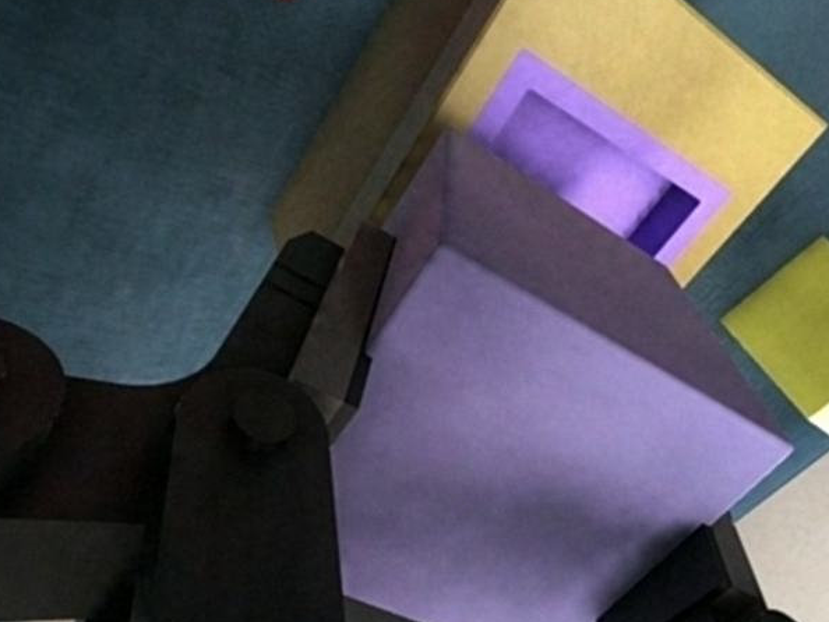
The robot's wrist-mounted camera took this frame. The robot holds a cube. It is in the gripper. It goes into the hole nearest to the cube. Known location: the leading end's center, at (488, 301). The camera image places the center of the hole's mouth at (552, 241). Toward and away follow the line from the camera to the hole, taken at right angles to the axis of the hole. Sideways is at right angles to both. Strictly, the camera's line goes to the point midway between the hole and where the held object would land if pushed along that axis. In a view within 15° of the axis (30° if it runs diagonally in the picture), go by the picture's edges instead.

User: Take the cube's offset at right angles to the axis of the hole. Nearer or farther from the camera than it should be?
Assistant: nearer
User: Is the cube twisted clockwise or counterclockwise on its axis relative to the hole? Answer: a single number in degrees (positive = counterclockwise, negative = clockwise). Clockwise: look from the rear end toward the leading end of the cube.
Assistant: -1
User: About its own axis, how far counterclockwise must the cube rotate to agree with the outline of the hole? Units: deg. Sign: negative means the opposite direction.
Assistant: +1
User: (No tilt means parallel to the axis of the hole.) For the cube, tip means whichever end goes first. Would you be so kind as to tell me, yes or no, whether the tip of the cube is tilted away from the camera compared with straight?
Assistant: Yes
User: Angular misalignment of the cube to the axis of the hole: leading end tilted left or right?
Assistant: Right
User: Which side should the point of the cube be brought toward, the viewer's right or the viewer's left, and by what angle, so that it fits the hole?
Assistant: The viewer's left, 5°
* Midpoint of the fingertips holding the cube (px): (497, 370)
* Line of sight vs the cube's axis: 29°
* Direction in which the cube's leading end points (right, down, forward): [-0.06, -0.44, 0.89]
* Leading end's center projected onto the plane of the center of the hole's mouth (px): (471, 249)
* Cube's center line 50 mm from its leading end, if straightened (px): (561, 527)
